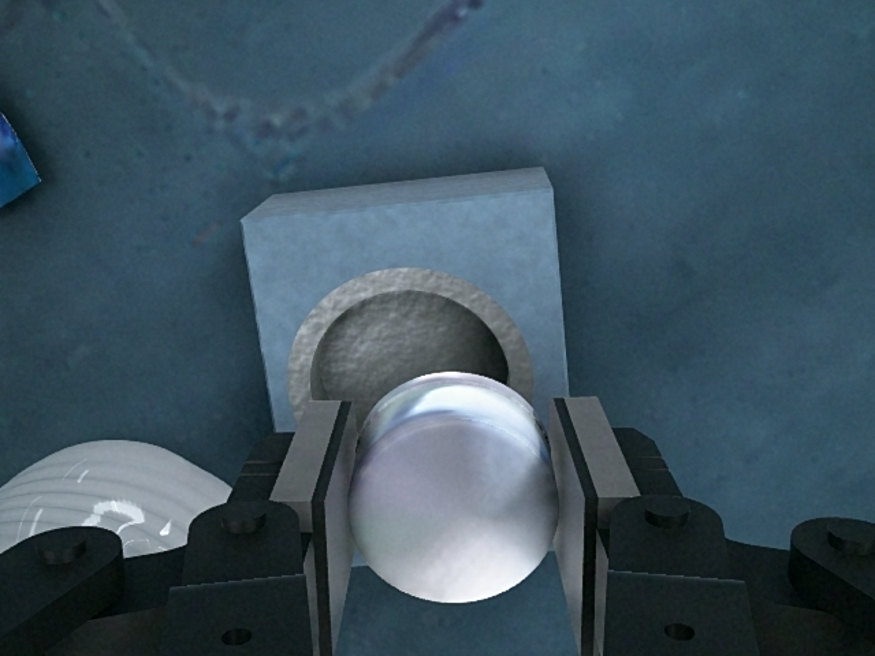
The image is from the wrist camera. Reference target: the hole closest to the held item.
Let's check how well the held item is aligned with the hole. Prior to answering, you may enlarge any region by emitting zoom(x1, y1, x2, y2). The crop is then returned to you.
zoom(240, 196, 700, 656)
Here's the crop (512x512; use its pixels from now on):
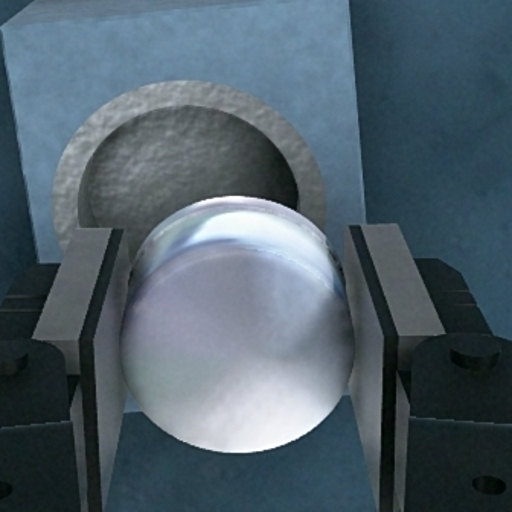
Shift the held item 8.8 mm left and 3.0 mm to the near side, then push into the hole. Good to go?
Yes. It's already straight, so go ahead.
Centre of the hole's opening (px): x=188, y=210
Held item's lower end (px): x=237, y=290
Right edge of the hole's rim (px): x=299, y=225
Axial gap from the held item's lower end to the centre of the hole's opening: 22.2 mm
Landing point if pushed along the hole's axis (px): x=240, y=235
